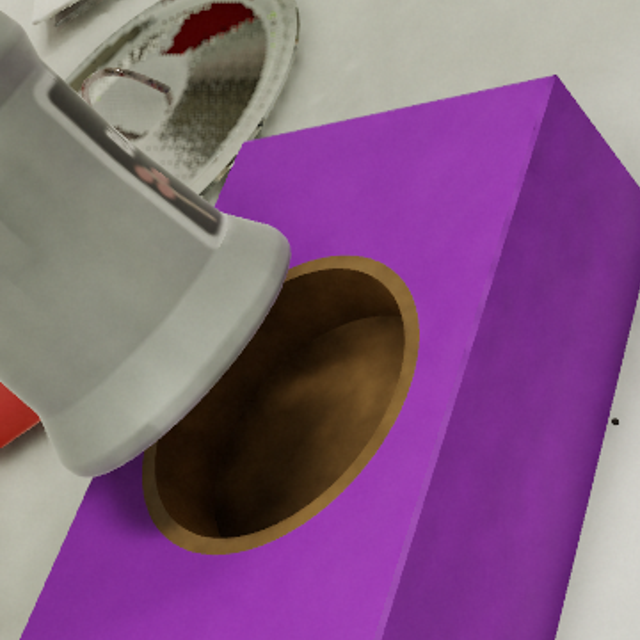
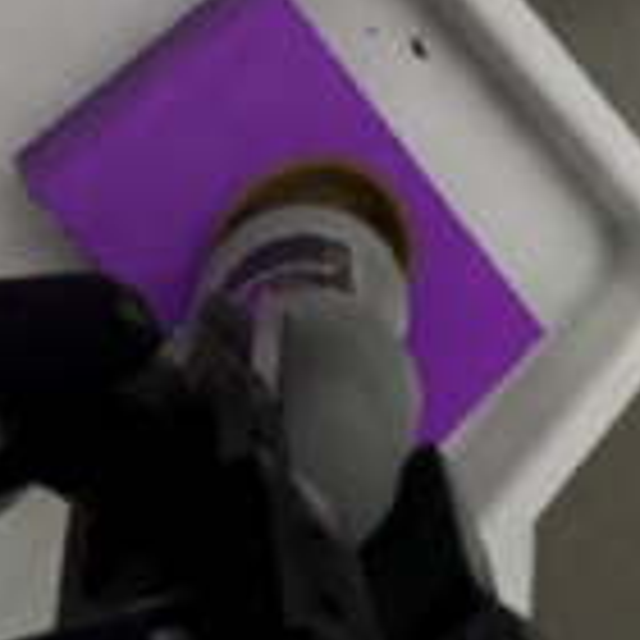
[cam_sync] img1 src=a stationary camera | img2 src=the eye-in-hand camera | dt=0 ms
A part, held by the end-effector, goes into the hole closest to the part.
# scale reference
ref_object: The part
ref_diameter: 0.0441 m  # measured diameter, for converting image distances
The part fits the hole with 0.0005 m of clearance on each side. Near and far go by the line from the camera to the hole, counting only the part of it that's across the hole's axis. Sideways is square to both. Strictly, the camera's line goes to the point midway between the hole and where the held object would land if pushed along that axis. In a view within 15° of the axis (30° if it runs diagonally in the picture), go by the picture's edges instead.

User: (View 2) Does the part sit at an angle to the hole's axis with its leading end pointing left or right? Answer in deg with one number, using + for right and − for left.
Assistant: 18

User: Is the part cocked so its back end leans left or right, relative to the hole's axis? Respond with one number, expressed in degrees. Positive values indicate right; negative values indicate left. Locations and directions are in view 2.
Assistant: -18

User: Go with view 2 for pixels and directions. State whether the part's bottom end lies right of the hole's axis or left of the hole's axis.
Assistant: left

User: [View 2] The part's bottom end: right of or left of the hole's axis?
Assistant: left

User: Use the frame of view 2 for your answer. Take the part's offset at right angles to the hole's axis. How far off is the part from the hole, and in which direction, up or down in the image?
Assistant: 4 mm down

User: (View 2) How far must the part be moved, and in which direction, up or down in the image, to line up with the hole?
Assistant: 4 mm up

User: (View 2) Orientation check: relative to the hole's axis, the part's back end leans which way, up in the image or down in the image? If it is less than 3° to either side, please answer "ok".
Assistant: ok

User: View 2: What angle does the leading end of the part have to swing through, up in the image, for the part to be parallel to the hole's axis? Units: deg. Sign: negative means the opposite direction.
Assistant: -1

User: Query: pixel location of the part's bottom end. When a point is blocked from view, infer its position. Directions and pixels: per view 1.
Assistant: [184, 355]

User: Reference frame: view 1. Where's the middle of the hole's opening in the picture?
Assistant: [275, 396]

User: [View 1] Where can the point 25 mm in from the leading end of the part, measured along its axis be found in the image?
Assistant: [43, 239]

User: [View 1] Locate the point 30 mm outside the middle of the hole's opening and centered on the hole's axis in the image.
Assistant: [129, 280]

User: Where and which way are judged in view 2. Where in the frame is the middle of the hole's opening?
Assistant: [313, 266]

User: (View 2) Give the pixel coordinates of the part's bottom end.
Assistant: [302, 306]

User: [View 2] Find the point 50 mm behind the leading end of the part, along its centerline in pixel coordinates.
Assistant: [305, 416]

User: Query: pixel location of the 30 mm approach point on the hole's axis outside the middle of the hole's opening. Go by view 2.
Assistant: [363, 308]

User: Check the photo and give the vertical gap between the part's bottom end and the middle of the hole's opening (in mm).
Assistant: 12 mm

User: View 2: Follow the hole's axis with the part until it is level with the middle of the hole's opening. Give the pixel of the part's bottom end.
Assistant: [285, 290]

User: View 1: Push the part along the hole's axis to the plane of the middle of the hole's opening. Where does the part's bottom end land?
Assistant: [238, 396]
